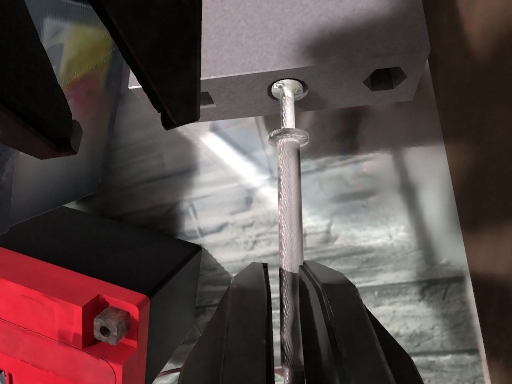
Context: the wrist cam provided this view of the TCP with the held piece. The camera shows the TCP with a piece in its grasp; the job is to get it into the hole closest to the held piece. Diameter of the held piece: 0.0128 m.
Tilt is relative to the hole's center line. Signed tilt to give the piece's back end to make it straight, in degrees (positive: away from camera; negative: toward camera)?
-4°
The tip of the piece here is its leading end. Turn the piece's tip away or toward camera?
away
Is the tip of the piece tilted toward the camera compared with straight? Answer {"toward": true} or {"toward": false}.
{"toward": true}
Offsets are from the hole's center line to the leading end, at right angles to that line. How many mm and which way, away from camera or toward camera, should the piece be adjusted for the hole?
3 mm away from the camera.
